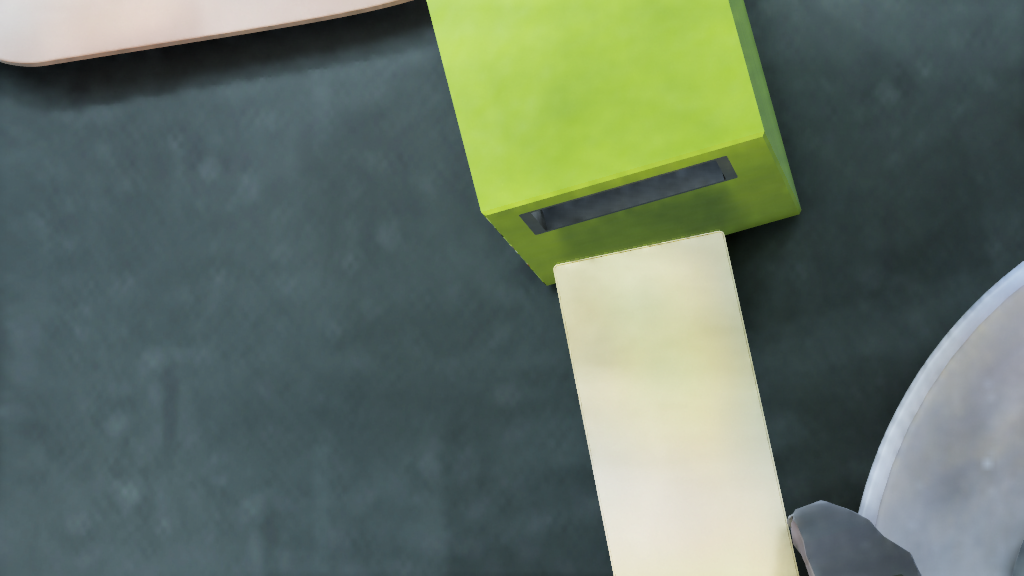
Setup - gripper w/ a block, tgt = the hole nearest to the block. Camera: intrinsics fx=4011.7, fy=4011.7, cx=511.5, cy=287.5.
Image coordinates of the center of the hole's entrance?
[629, 196]
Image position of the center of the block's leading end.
[641, 263]
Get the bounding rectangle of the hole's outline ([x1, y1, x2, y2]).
[530, 160, 726, 230]
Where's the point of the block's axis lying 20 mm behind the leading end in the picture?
[667, 391]
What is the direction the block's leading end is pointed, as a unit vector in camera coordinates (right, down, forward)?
[-0.17, -0.89, 0.42]
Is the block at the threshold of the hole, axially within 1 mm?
no
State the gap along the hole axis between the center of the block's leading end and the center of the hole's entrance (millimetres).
10.6
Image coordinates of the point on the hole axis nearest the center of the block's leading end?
[648, 266]
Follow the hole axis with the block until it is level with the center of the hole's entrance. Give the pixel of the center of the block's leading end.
[622, 192]
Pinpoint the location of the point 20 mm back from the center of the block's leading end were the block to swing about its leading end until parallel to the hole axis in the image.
[677, 398]
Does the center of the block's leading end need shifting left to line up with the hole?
no
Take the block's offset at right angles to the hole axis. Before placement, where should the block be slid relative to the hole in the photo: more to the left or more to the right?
It should be slid more to the right.
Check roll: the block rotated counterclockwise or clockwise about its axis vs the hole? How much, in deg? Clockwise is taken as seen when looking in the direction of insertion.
6° clockwise
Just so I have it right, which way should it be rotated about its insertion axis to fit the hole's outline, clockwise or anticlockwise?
Anticlockwise
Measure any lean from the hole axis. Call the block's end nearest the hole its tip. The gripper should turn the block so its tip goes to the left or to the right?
So the tip goes to the left.
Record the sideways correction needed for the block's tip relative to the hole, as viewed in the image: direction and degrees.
Left, 3°
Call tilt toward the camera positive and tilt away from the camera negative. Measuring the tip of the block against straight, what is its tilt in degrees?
-13°
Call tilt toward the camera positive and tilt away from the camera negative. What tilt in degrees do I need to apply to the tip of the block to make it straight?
+13°
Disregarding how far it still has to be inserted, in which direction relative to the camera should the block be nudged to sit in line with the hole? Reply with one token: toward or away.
away
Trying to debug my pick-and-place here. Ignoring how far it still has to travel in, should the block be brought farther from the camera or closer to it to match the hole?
Farther
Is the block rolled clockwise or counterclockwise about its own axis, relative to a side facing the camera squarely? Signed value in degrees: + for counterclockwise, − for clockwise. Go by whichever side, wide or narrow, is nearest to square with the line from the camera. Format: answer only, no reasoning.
0
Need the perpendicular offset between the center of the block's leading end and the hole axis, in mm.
3.5
